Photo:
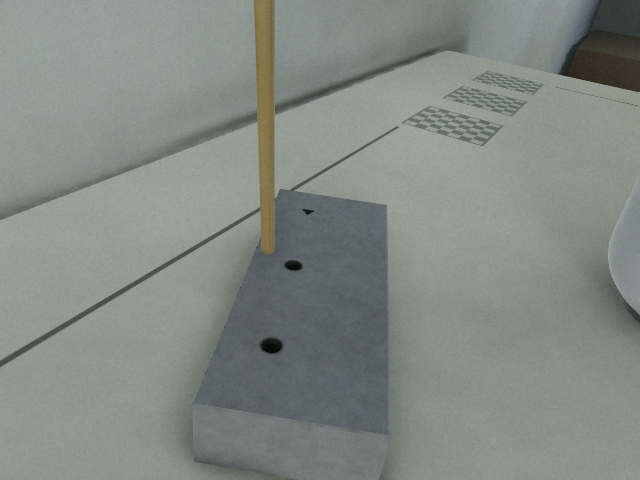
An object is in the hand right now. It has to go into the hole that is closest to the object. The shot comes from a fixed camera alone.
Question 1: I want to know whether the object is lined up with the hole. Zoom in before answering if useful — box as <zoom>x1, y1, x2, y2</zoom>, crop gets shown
<zoom>180, 190, 310, 320</zoom>
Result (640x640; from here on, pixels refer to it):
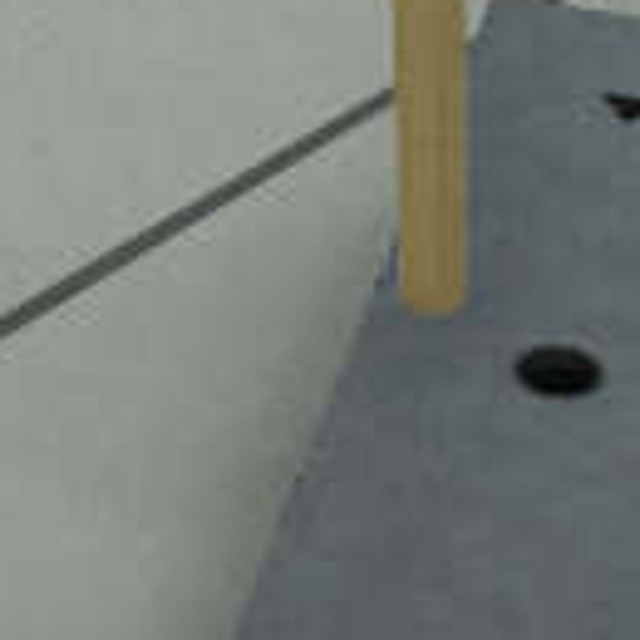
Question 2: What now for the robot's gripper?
Tilt the object's back end 3 degrees right and 8 degrees away from the camera, pivoting on its bottom. Move the object 10.1 mm right and 6.7 mm away from the camera. Then slide it straight in.
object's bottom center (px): (433,298)
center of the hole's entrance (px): (558,371)
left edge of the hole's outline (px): (517,368)
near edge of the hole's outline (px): (557,395)
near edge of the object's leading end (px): (431,320)
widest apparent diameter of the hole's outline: 83 px
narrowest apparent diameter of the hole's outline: 47 px
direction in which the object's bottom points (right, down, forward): [-0.05, 0.77, 0.64]
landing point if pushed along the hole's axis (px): (425,410)
